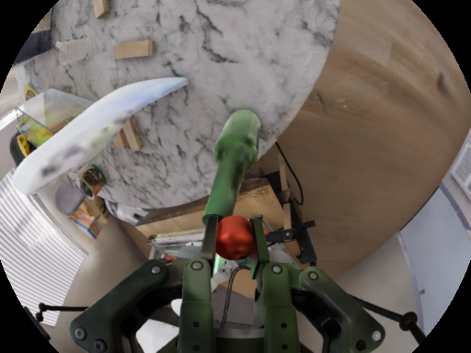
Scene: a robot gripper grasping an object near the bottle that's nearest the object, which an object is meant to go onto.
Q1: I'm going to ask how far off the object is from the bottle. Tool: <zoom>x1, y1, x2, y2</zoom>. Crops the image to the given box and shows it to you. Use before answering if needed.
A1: <zoom>170, 180, 290, 300</zoom>
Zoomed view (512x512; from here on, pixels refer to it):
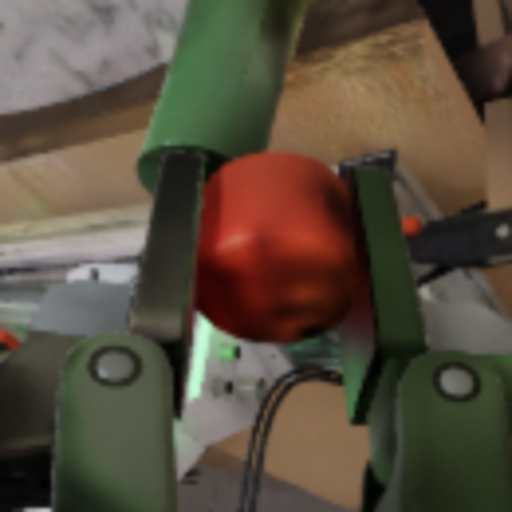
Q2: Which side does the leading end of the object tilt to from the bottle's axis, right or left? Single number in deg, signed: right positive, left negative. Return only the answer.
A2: -7
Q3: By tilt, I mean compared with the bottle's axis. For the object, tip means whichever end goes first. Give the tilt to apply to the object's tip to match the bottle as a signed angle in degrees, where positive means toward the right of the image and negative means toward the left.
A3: +7°
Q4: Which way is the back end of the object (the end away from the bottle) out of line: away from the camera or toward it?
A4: Toward it
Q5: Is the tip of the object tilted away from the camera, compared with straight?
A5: Yes
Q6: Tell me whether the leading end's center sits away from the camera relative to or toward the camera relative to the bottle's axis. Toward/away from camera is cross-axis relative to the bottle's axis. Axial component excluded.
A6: toward
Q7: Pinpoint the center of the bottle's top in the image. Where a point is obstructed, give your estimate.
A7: [196, 184]
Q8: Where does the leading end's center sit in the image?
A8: [275, 211]
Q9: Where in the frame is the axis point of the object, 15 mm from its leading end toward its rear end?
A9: [276, 279]
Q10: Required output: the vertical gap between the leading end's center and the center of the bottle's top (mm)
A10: 3.9 mm
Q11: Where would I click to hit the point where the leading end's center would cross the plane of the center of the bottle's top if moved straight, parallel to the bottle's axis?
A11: [278, 191]
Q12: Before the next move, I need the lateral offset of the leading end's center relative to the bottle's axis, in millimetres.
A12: 13.9 mm
